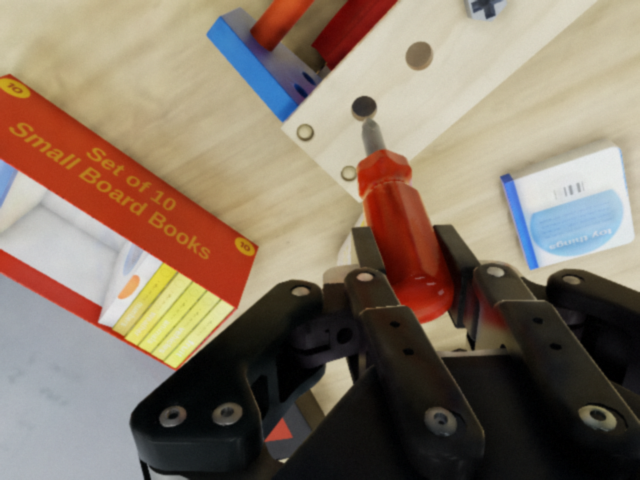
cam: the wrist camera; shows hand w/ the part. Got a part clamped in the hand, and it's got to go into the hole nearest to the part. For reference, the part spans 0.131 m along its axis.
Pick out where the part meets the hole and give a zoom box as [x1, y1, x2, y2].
[320, 80, 420, 180]
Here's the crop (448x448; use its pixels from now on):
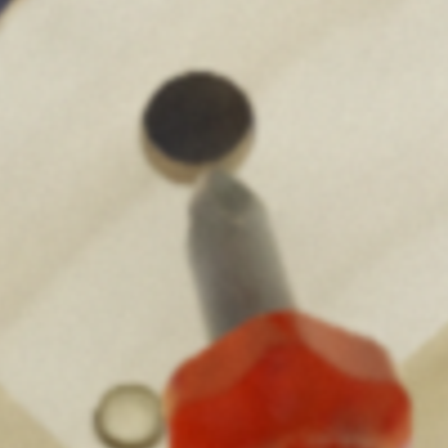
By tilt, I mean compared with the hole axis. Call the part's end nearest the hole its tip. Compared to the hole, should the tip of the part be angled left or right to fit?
Right.
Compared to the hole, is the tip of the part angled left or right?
Left.
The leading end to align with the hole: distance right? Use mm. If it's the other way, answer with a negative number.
-1.6
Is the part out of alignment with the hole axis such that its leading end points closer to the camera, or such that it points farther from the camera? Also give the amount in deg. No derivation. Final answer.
Closer, 9°
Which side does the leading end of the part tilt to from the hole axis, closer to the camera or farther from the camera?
Closer
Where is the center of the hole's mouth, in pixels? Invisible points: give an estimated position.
(198, 129)
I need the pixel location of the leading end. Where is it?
(213, 182)
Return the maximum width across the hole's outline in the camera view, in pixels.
116 px
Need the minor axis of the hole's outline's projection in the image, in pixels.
112 px
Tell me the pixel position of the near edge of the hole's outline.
(195, 71)
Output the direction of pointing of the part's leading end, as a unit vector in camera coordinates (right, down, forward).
[-0.04, -0.65, 0.76]
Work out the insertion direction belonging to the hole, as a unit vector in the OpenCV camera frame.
[0.07, -0.53, 0.85]
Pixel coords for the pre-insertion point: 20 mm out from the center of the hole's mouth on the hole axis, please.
(199, 177)
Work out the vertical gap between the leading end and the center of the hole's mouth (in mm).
22.2 mm
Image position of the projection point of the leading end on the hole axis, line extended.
(199, 183)
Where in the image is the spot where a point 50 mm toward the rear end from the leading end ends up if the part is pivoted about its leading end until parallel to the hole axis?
(220, 339)
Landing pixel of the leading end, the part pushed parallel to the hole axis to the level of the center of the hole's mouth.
(210, 129)
